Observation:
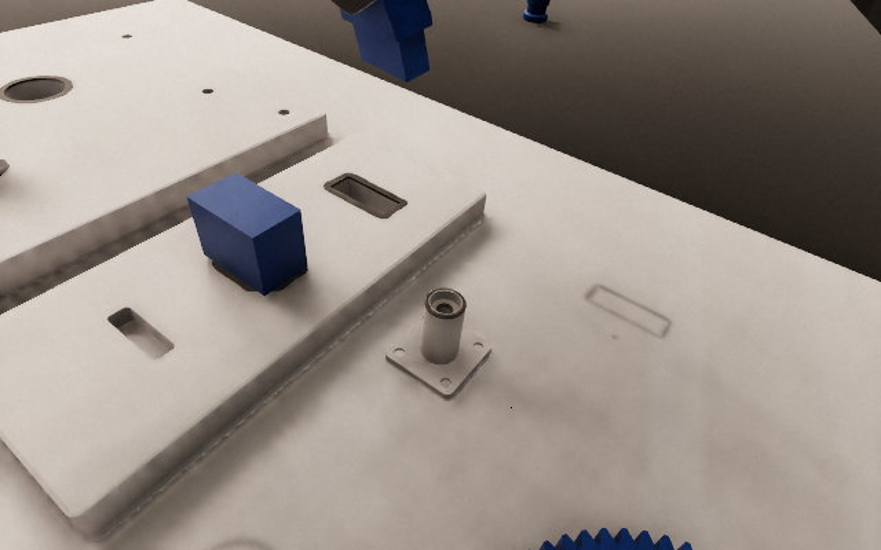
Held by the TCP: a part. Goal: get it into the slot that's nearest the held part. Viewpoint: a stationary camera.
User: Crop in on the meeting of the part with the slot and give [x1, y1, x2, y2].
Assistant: [200, 0, 570, 370]
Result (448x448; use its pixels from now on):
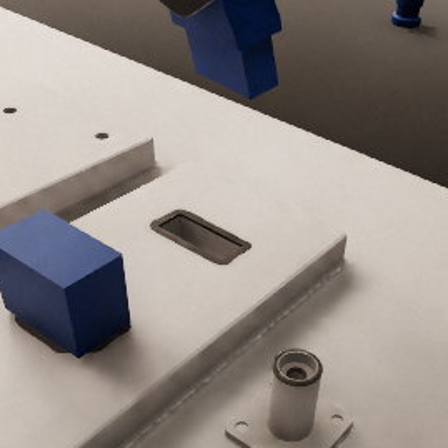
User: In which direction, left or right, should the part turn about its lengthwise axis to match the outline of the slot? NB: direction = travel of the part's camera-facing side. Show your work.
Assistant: Across its leading end, its midline runs from (221, 85) to (249, 71)
Matched to the slot, that would run from (224, 86) to (246, 70)
So it's rolled about 15° left
Answer: Right
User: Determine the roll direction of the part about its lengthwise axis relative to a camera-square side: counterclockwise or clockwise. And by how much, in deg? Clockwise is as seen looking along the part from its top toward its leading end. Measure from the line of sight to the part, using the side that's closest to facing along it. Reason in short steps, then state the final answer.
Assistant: Across its leading end, its midline runs from (221, 85) to (249, 71)
Square to the camera, that would run from (218, 81) to (253, 74)
So it's rolled about 31° counterclockwise
Answer: Counterclockwise, 31 degrees
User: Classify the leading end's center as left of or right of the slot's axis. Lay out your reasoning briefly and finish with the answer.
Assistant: Leading end at (236, 78), slot at (200, 235)
Gap along the axis ≈ 35.1 mm
Pushed straight in, it lands at (232, 230)
Its miss has a component of 32.5 px right
Scale that way ≈ 4.41 px/mm
Offset = 32.5 / 4.41 = 7.4 mm
Answer: Right
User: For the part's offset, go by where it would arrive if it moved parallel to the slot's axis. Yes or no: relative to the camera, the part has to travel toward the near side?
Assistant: Yes
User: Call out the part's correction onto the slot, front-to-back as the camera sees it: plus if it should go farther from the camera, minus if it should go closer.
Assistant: -2.2 mm
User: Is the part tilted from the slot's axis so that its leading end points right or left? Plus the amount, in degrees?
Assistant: Right, 13 degrees
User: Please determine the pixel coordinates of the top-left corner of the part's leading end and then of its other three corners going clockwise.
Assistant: (195, 72), (223, 58), (279, 84), (250, 99)
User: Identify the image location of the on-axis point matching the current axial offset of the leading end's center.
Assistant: (197, 81)
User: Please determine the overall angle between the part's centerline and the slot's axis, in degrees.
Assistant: 13 degrees
